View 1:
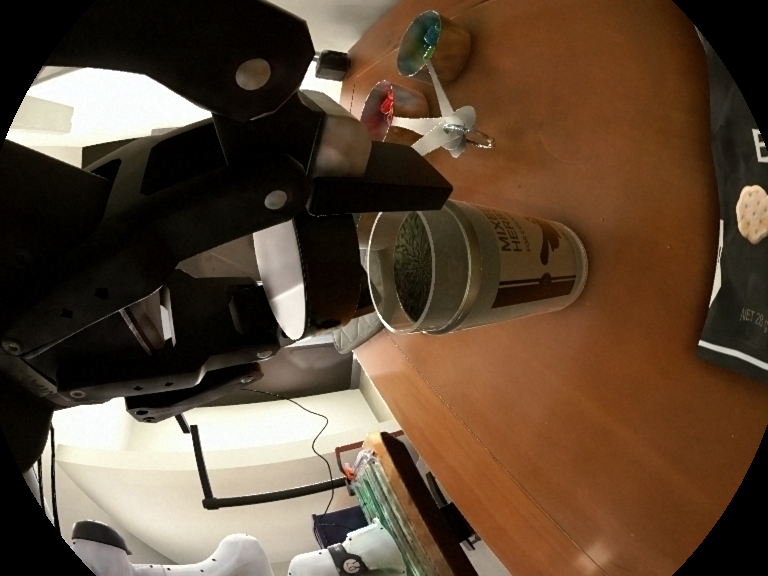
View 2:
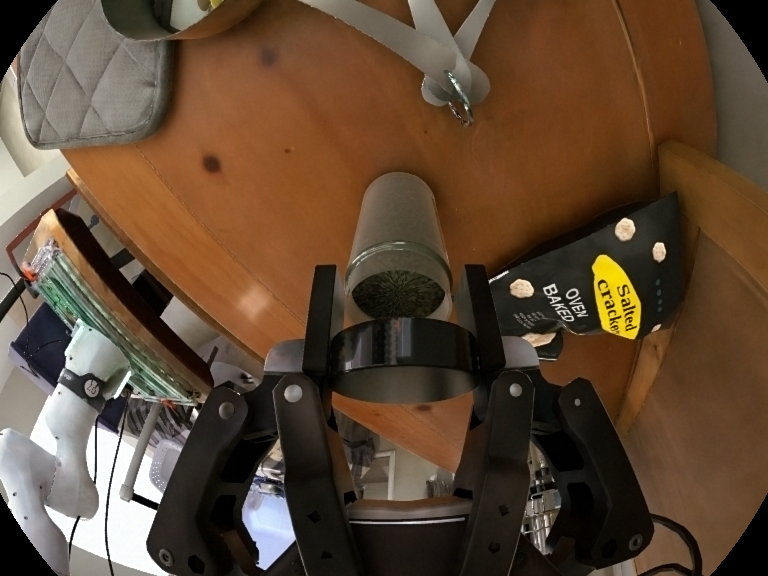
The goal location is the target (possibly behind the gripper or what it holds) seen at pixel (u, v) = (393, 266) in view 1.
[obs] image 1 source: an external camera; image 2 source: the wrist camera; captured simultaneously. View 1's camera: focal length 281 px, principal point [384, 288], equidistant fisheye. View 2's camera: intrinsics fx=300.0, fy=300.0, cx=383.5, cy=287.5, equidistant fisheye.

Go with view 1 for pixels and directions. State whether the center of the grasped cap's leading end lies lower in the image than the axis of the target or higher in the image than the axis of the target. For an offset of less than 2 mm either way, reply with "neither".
higher
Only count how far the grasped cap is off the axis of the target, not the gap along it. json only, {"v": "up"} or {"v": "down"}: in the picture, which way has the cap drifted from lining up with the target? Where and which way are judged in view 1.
{"v": "up"}
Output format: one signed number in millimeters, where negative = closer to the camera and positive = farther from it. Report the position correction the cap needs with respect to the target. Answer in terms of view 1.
-2.3
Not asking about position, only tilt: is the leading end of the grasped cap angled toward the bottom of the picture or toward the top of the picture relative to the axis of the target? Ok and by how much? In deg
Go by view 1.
10 deg up
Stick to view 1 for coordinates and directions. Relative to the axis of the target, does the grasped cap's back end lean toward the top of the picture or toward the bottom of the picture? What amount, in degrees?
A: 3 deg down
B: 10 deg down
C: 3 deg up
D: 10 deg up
B
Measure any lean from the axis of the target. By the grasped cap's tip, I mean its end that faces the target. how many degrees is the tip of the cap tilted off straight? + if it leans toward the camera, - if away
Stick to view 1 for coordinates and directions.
-11°
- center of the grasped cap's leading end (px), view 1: [316, 248]
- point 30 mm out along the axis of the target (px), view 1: [289, 268]
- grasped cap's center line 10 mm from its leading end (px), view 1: [281, 255]
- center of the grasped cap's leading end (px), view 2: [403, 350]
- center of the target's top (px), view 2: [398, 310]
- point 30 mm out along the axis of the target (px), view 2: [397, 380]
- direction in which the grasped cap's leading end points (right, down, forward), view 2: [0.02, -0.83, 0.56]
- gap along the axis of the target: 22.5 mm
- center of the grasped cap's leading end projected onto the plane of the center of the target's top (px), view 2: [403, 299]
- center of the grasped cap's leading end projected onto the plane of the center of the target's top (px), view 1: [390, 248]
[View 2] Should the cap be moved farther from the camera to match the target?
Yes
